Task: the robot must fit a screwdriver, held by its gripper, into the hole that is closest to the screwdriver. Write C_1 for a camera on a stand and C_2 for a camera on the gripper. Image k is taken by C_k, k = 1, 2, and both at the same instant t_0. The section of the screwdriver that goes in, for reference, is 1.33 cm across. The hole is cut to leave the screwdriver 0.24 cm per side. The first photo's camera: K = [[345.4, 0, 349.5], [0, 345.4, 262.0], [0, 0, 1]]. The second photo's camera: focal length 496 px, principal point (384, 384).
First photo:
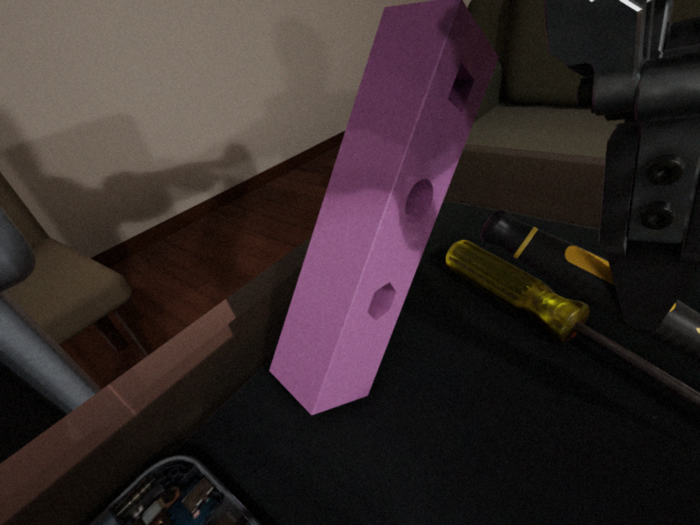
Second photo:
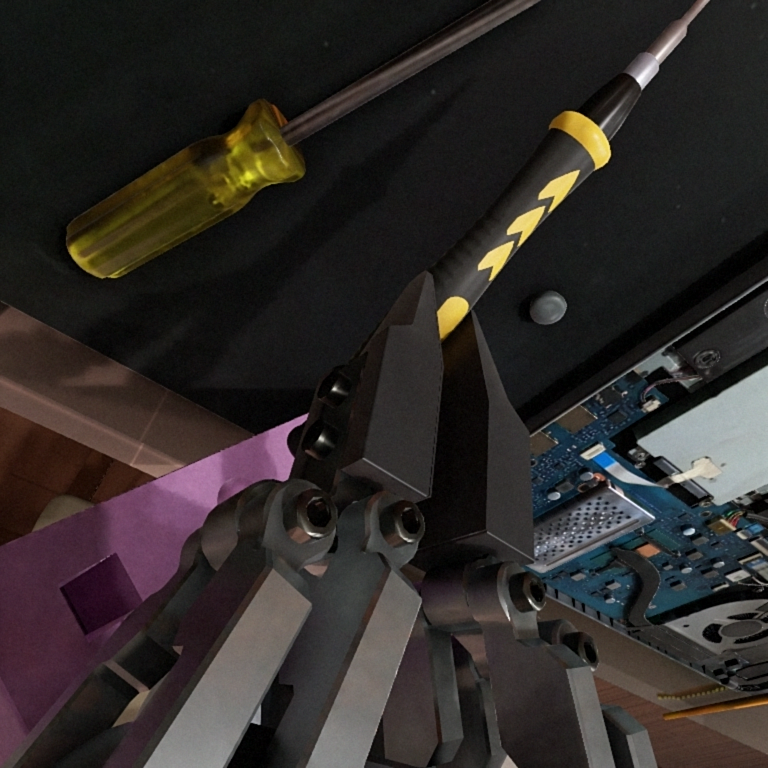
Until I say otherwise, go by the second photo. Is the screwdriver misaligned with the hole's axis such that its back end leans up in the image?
yes
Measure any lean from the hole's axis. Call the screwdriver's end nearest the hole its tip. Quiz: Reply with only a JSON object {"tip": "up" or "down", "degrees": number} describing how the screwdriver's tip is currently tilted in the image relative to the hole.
{"tip": "down", "degrees": 16}
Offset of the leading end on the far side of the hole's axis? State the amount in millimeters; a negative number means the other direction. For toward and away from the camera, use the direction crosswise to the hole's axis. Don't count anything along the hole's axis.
-0.5
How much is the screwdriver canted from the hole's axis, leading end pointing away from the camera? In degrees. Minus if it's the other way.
-11
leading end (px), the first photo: (487, 222)
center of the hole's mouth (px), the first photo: (419, 201)
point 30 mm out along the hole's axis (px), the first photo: (490, 224)
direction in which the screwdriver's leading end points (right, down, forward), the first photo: [-0.77, -0.54, 0.35]
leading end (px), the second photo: (302, 455)
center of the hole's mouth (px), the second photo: (244, 507)
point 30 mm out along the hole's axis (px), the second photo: (319, 463)
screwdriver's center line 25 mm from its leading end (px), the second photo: (364, 385)
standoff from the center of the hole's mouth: 27.2 mm
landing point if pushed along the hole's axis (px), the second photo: (236, 496)
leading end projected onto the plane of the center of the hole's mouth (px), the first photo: (424, 202)
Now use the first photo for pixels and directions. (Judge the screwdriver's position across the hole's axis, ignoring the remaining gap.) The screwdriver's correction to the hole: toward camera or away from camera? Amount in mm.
Toward camera, 3.9 mm.
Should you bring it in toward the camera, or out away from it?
In toward the camera
